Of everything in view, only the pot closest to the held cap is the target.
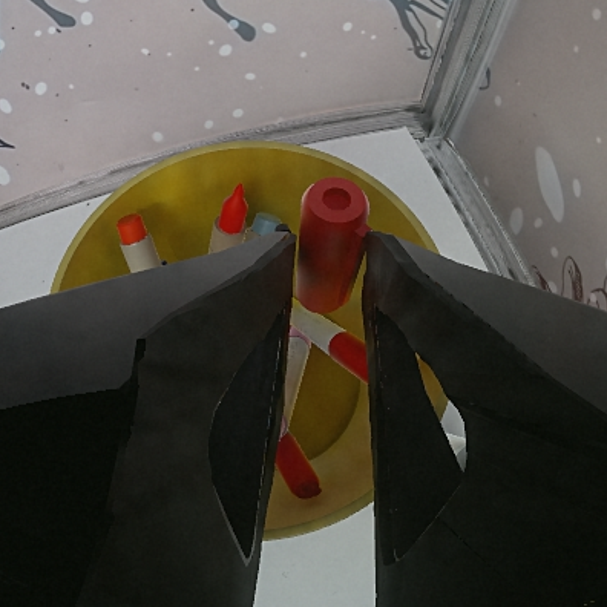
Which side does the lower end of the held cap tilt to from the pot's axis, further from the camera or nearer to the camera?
nearer
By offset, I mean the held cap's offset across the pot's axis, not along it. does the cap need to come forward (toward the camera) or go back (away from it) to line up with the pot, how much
forward, 2.9 mm
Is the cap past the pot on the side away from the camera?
Yes
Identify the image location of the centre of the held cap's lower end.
(321, 290)
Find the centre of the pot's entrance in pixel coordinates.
(239, 307)
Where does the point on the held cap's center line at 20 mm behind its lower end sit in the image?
(328, 251)
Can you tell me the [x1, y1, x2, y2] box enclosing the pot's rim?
[50, 145, 451, 532]
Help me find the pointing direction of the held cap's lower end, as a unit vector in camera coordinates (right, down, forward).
[-0.05, 0.51, 0.86]
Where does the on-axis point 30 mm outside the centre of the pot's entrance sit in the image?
(222, 254)
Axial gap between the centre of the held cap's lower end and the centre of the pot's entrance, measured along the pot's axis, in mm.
2.2 mm
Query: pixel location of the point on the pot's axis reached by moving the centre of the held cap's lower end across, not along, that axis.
(238, 304)
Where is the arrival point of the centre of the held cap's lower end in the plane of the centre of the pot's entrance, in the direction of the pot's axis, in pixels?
(320, 293)
